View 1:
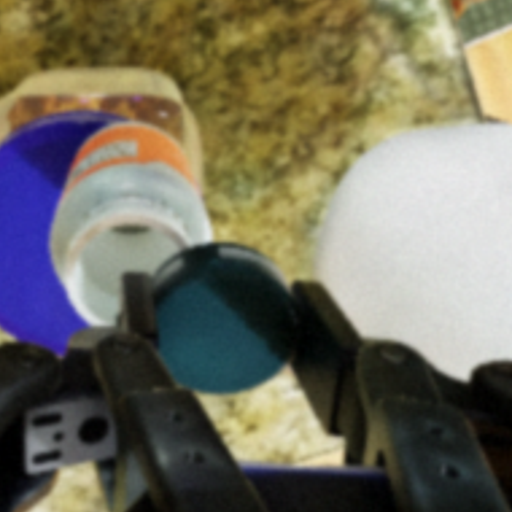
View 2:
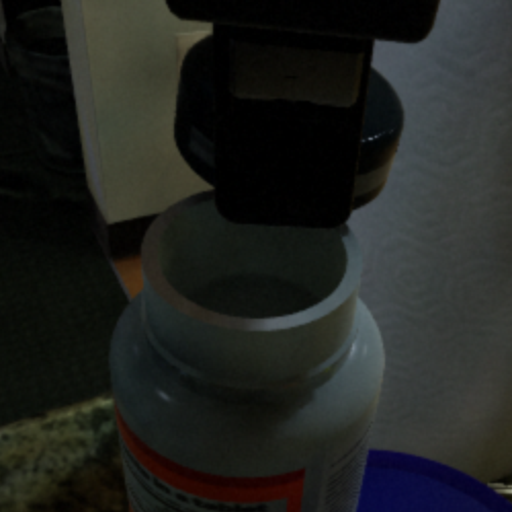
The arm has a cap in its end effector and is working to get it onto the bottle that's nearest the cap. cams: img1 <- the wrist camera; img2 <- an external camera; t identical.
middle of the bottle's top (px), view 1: [130, 277]
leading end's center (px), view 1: [215, 305]
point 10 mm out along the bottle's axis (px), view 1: [130, 293]
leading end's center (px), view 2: [284, 149]
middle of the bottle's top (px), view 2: [254, 252]
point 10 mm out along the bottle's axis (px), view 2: [256, 204]
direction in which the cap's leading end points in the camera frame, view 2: [-0.30, 0.69, 0.66]
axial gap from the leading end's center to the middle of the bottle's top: 5 mm
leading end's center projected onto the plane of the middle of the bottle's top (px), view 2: [282, 172]
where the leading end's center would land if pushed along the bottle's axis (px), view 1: [213, 296]

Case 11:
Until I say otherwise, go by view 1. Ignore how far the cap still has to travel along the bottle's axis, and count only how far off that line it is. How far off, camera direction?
9 mm too far from the camera.

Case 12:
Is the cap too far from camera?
Yes

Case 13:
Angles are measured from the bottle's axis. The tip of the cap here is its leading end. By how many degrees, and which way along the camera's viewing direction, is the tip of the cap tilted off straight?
8° toward the camera

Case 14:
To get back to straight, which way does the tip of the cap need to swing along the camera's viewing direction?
Away from the camera

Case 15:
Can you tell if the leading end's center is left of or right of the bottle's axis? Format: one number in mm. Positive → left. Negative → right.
-21

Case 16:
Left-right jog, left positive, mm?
21 mm

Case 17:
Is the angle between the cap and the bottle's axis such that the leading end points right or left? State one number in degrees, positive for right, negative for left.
0

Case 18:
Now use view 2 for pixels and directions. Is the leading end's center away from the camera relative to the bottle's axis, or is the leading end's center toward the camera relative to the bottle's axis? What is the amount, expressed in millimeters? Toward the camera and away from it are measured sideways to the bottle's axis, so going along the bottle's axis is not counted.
away, 23 mm

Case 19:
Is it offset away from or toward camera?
Away
